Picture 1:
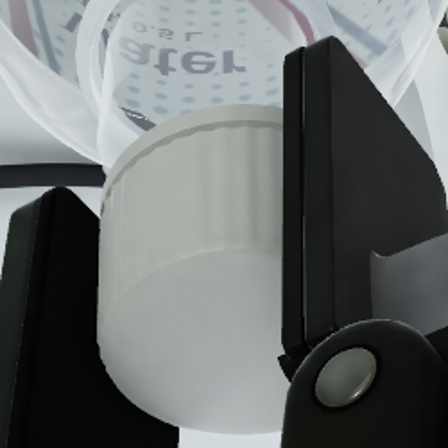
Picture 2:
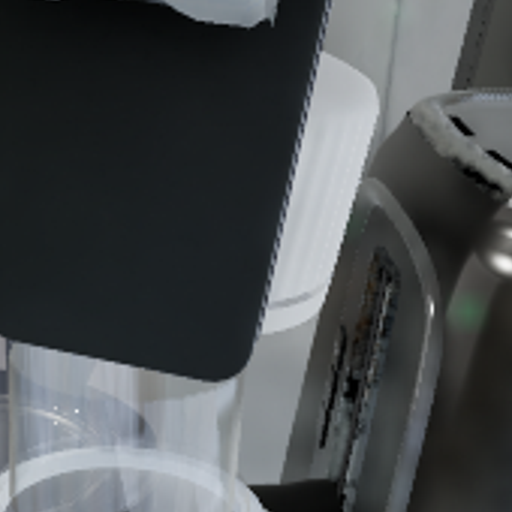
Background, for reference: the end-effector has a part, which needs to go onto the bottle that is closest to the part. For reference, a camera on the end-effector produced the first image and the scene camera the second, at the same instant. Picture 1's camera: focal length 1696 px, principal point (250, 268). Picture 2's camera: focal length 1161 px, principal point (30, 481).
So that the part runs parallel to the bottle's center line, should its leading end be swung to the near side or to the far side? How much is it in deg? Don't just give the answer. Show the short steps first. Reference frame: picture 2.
If it were straight, the part would be seen about 73° from end-on
It's seen about 66° from end-on
Its tail end leans 73 - 66 = 7° to the near side, so its leading end points to the far side
Final answer: near side, 7 degrees

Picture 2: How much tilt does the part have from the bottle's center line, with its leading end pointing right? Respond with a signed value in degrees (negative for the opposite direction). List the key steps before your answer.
Leading end at (175, 261)
10 mm back along its center line: (198, 154)
If it were straight, that would be at (181, 149)
The difference has a component of 16.4 px right
At about 11.68 px/mm, that's 16.4 / 11.68 = 1.4 mm
Its tail end leans asin(1.4 / 10) = 8° that way, so its leading end points left
Final answer: -8

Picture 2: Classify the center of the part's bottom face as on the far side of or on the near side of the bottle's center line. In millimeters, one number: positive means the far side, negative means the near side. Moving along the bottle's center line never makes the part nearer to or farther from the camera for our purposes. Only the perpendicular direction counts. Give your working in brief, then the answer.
Picture 2: leading end at (175, 261), bottle at (126, 353)
Picture 1: leading end at (241, 210), bottle at (206, 143)
Let g be the gap along the axis, d the offset away from picture 2's camera, and s the offset to the right in picture 2
s ≈ 4.1 mm
In picture 2 it looks 8.4 mm out along the axis: 0.93 g + 0.36 d - 0.01 s = 8.4
In picture 1 it looks 6.6 mm out along the axis: 0.52 g - 0.59 d + 0.61 s = 6.6
Solving: g = 8.8 mm, d = 0.8 mm
Final answer: 0.8

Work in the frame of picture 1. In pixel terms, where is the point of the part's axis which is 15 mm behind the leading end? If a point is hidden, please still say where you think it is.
(245, 325)

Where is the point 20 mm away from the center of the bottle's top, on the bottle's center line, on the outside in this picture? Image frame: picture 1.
(206, 258)

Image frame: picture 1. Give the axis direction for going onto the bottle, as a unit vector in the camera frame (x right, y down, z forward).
[-0.02, -0.59, 0.81]

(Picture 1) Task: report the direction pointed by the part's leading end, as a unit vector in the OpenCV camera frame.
[-0.03, -0.73, 0.69]

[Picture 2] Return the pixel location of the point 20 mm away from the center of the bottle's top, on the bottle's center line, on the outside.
(134, 135)

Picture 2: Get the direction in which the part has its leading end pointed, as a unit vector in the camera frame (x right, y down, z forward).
[-0.13, 0.81, 0.58]

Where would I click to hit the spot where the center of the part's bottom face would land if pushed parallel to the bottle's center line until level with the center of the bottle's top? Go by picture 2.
(169, 351)

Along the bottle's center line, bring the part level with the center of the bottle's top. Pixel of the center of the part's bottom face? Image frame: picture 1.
(239, 162)
